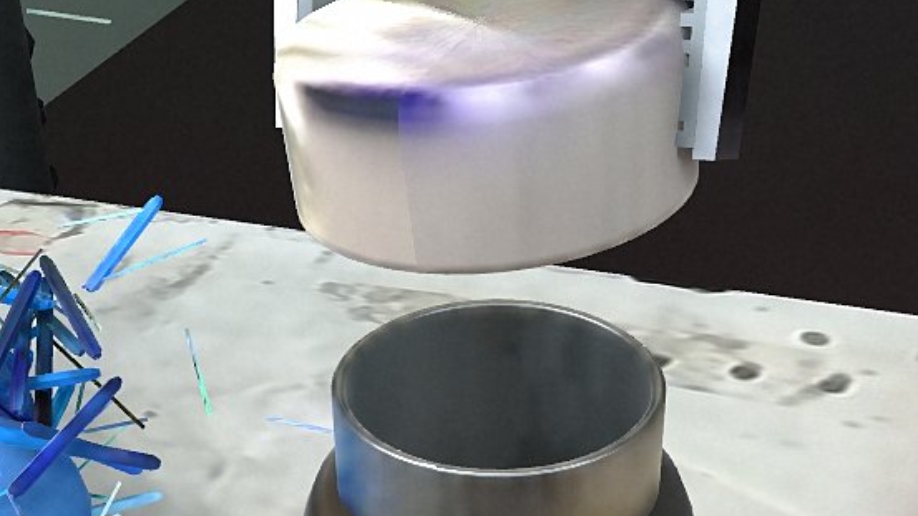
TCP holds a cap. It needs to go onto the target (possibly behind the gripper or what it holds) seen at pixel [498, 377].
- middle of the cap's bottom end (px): [495, 180]
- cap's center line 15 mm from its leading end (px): [487, 96]
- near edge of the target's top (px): [498, 475]
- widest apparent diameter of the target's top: 338 px
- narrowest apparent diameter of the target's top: 177 px
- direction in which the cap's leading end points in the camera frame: [0.11, 0.83, 0.55]
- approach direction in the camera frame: [0.02, 0.83, 0.56]
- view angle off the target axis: 58°
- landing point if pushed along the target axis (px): [495, 349]
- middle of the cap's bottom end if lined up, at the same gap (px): [498, 204]
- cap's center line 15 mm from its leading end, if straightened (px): [495, 96]

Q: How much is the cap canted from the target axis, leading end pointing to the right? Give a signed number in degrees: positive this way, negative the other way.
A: 5

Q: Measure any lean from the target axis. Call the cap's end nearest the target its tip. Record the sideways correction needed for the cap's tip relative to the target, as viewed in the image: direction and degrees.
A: Left, 5°

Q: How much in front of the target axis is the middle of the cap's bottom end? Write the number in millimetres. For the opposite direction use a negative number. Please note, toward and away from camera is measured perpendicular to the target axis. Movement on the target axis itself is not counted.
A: -9.7

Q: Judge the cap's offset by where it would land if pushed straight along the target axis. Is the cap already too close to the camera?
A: No

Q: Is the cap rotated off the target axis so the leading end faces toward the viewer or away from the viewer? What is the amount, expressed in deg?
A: 0°
